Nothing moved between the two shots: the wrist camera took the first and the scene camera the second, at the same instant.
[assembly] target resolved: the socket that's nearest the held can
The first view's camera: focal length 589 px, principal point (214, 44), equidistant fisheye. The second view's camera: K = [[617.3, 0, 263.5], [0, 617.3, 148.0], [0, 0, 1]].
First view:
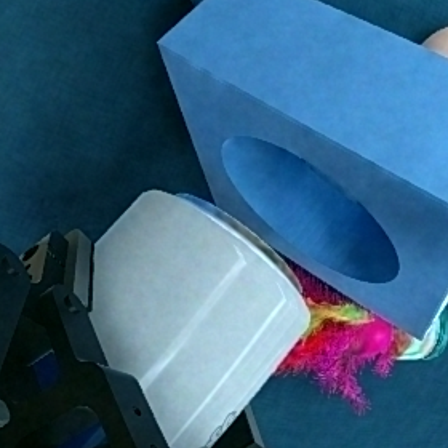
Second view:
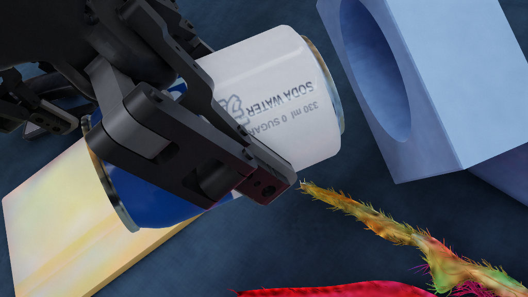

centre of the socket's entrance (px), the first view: (305, 215)
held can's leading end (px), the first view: (237, 245)
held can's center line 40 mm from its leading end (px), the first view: (154, 342)
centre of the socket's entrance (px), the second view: (372, 70)
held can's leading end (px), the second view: (322, 84)
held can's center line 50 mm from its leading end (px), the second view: (224, 125)
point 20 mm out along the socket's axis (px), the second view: (333, 86)
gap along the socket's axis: 22 mm
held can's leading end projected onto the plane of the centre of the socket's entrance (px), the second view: (365, 66)
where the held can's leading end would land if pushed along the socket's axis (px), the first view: (281, 194)

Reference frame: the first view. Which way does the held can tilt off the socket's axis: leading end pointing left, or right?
left

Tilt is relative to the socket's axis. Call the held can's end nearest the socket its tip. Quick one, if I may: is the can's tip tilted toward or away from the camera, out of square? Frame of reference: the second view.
Away
